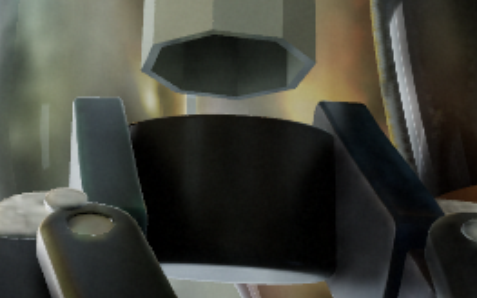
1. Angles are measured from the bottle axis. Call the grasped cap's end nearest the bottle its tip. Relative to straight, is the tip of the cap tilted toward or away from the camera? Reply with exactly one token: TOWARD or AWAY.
TOWARD
